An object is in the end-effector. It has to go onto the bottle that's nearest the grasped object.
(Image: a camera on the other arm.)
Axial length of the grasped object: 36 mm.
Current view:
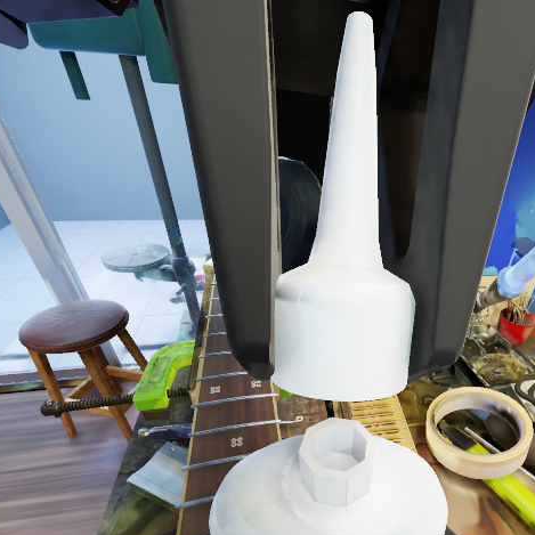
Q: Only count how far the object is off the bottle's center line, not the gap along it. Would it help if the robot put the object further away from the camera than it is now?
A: Yes
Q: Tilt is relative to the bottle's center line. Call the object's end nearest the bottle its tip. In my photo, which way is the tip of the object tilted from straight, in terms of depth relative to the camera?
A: Toward the camera
